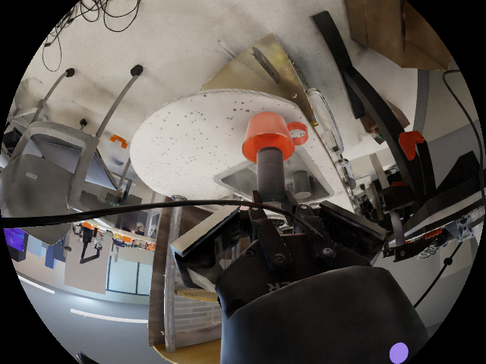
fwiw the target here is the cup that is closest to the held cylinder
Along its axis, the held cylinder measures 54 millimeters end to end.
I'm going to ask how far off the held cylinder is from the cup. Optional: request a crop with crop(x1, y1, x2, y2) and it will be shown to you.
crop(220, 110, 330, 220)
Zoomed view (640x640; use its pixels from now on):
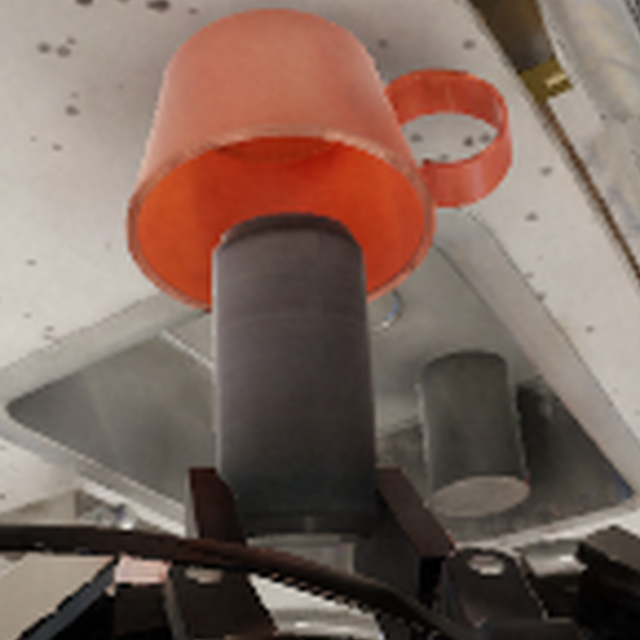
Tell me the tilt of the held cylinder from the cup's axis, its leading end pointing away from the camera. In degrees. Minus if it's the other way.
-15
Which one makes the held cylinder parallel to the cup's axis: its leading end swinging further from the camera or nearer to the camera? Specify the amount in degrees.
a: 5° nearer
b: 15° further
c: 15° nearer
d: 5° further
b
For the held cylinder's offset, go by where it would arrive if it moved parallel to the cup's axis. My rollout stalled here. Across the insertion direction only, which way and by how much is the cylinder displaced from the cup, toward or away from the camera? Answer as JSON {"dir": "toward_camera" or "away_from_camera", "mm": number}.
{"dir": "toward_camera", "mm": 4}
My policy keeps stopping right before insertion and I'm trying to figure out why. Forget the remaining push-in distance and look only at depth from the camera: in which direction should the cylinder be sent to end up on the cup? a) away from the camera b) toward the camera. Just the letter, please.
a
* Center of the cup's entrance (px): [281, 237]
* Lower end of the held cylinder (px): [286, 239]
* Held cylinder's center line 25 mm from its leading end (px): [293, 372]
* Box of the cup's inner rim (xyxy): [137, 138, 424, 317]
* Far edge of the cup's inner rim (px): [286, 317]
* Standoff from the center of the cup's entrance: 4 mm
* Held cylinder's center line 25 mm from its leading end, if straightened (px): [294, 357]
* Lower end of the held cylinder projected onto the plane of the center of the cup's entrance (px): [285, 223]
